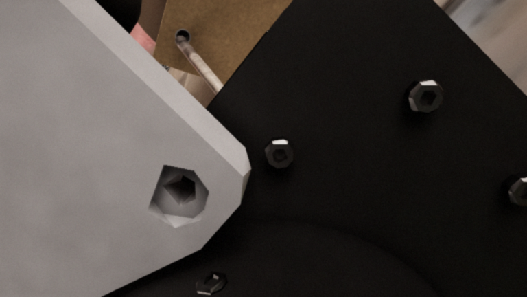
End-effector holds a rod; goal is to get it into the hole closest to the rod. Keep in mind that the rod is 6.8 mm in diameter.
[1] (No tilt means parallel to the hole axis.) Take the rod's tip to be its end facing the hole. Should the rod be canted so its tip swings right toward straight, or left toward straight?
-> Right
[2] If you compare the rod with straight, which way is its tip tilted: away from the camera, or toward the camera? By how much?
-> Toward the camera, 6 degrees
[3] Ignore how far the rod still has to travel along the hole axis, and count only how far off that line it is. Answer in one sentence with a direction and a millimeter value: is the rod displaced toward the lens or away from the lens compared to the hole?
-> It is displaced 2.0 mm away from the lens.
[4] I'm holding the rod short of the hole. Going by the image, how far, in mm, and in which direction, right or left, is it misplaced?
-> 1.6 mm, left
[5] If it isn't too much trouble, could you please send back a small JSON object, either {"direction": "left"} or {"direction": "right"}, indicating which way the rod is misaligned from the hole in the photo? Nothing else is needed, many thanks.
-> {"direction": "left"}
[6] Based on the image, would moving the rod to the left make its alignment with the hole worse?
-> Yes
